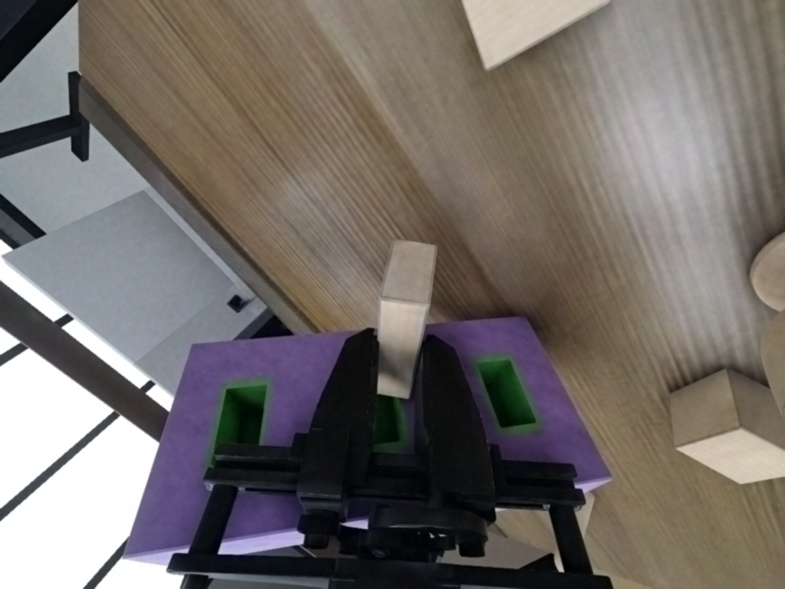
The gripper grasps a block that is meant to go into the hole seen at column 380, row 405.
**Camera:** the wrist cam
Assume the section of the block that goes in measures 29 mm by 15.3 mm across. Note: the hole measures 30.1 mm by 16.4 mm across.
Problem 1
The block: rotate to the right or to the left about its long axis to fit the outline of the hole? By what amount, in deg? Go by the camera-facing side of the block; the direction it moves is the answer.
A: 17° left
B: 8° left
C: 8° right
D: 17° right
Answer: D
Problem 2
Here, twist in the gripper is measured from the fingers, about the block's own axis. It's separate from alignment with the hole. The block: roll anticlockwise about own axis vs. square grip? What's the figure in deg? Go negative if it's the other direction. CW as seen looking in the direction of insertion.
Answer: -7
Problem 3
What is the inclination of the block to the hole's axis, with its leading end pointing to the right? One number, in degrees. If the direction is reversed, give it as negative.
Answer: 0
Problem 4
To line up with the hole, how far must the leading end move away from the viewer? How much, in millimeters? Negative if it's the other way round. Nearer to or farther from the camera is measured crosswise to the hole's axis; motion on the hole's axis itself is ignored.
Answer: -18
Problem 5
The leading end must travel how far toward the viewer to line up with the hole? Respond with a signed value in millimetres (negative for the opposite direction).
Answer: 18
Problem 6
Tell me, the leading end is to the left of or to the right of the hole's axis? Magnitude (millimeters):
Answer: 6 mm right
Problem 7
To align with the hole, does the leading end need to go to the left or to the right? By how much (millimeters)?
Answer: 6 mm left
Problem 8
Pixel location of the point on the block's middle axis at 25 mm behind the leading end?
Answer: (401, 335)
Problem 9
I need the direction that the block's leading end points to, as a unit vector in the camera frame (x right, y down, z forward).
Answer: [-0.06, 0.68, 0.73]
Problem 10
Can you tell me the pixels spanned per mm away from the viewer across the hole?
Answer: 2.3
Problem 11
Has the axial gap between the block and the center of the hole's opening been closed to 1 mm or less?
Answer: Yes
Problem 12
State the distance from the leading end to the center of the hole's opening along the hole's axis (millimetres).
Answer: 0
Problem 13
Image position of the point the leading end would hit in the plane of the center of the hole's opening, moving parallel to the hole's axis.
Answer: (397, 368)
